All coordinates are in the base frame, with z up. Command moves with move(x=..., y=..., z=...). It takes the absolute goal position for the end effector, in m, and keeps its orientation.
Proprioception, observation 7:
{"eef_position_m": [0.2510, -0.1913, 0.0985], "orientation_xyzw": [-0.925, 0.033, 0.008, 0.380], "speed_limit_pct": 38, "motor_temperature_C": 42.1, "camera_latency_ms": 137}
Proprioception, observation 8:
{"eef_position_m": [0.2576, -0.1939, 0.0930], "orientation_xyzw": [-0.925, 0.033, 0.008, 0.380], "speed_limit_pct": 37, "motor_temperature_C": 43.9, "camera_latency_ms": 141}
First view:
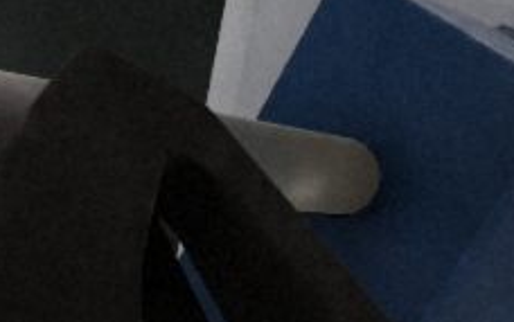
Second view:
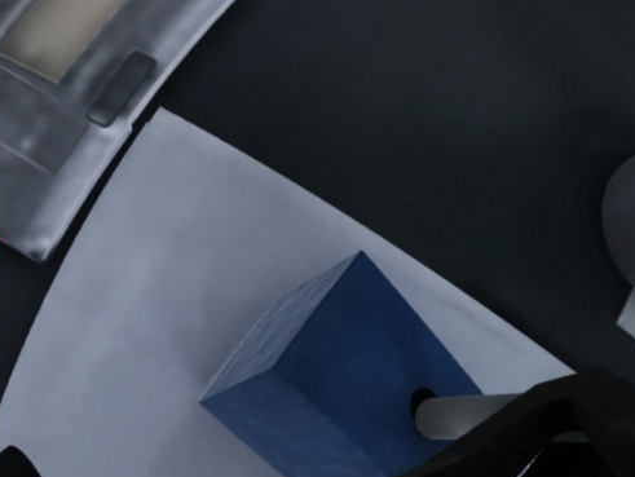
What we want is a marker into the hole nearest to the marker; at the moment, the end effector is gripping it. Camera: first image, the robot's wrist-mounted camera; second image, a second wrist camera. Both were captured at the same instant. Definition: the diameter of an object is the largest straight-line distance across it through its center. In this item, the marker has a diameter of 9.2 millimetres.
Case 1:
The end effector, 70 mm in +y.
move(x=0.2576, y=-0.1239, z=0.0930)
